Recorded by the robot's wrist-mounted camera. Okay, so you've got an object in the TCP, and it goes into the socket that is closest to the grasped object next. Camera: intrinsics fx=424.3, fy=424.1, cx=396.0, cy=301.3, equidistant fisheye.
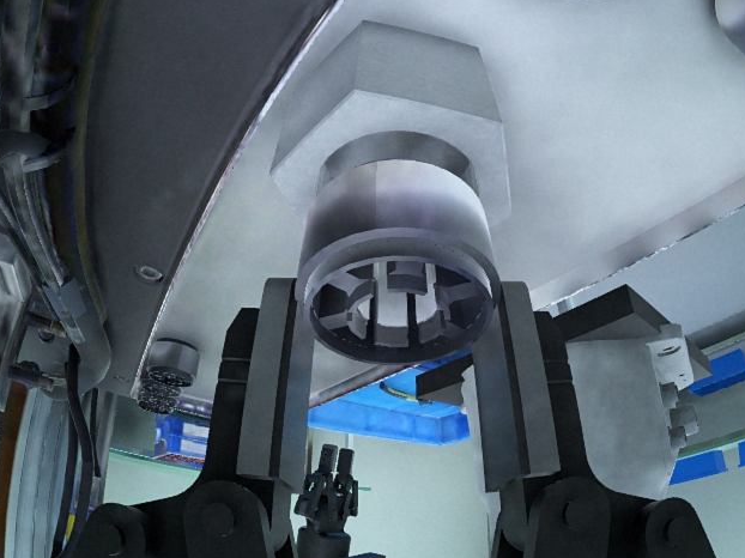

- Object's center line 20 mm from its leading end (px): [398, 301]
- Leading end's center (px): [396, 222]
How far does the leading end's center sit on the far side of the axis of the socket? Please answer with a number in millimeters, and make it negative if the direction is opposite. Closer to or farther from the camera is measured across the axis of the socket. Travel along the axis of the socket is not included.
-4
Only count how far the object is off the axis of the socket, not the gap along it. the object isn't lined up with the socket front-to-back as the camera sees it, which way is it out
forward, toward the camera
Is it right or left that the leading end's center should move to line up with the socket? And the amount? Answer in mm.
0 mm
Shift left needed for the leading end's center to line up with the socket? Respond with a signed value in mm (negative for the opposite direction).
0
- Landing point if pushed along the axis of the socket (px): [395, 182]
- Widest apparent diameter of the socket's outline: 165 px
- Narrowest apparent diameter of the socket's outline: 113 px
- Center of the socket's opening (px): [397, 195]
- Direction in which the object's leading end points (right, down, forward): [-0.02, -0.80, 0.60]
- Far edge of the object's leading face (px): [396, 273]
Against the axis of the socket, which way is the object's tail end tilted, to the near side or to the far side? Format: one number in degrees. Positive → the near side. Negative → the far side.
8
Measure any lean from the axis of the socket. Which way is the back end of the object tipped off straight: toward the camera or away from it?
The back end is tipped toward the camera.
